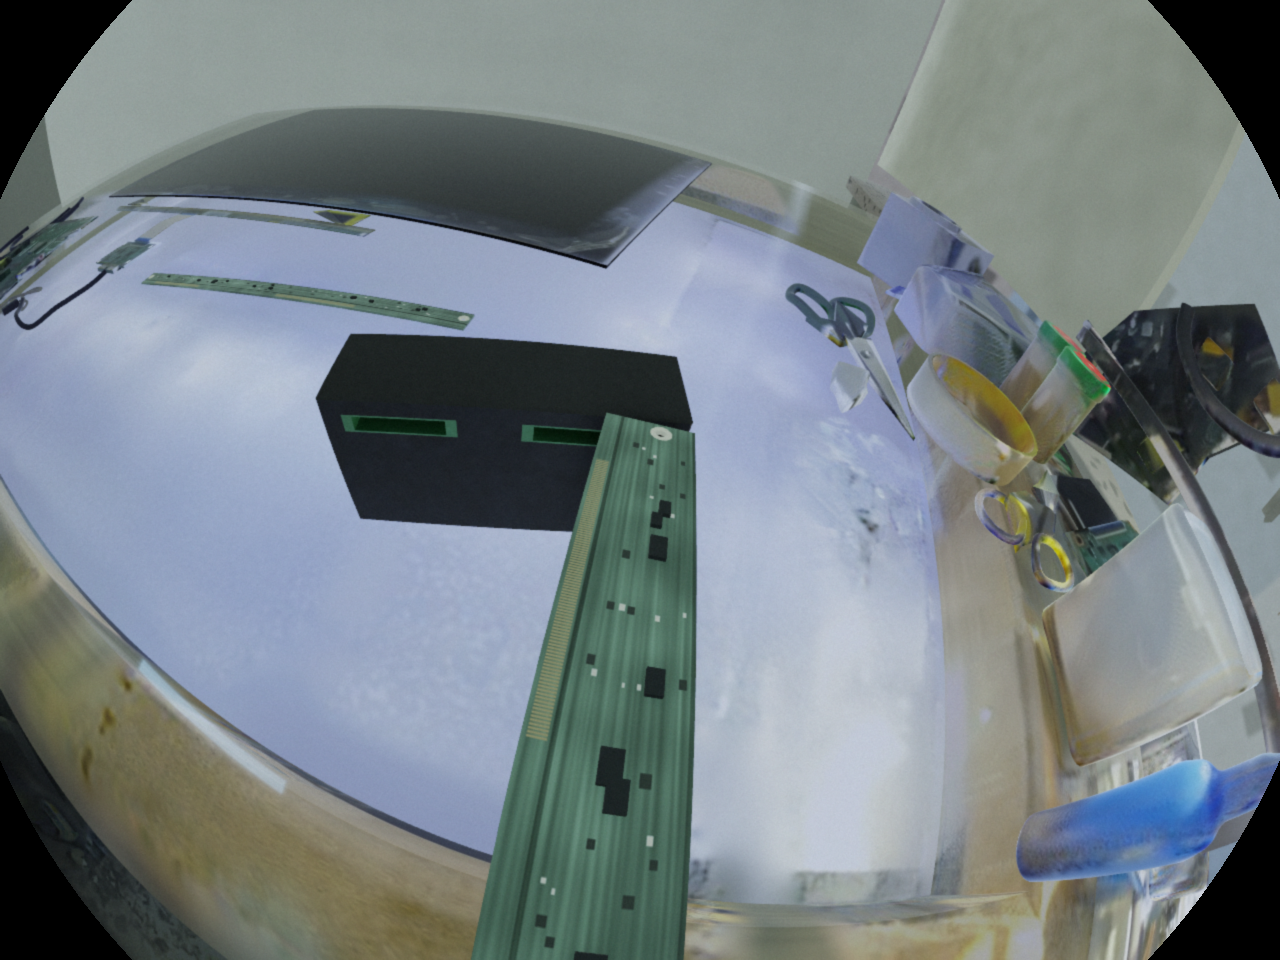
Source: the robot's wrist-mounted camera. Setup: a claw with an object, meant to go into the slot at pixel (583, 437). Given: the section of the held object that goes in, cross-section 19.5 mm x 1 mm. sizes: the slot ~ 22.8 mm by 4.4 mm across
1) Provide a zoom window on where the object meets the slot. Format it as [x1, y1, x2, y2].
[400, 310, 820, 730]
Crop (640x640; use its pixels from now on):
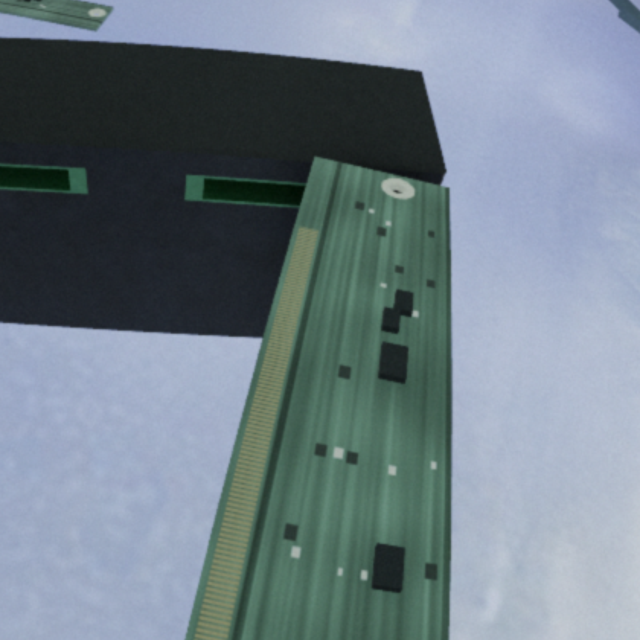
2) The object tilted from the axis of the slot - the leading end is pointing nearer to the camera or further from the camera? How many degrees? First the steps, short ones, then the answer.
If it were straight, the object would be seen about 45° from end-on
It's seen about 31° from end-on
Its back end leans 45 - 31 = 14° nearer to the camera, so its leading end points further from the camera
Final answer: 14 degrees further
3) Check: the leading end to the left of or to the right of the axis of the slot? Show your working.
Leading end at (381, 174), slot at (279, 194)
Gap along the axis ≈ 3.6 mm
Pushed straight in, it lands at (379, 157)
Its miss has a component of 102.3 px to the right
Scale that way ≈ 6.85 px/mm
Offset = 102.3 / 6.85 = 14.9 mm
Final answer: right
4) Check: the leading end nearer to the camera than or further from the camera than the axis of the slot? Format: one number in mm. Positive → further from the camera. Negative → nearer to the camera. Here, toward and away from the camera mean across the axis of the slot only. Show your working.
Leading end at (381, 174), slot at (279, 194)
Gap along the axis ≈ 3.6 mm
Pushed straight in, it lands at (379, 157)
Its miss has a component of 28.1 px nearer to the camera
Scale that way ≈ 4.83 px/mm
Offset = 28.1 / 4.83 = 5.8 mm
Final answer: -5.8
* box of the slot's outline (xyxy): [202, 178, 357, 209]
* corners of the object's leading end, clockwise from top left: (314, 156), (449, 187), (447, 193), (313, 162)
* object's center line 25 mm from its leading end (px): (367, 287)
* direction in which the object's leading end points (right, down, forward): [0.08, -0.60, 0.80]
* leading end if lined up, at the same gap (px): (280, 211)
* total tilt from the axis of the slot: 18 degrees
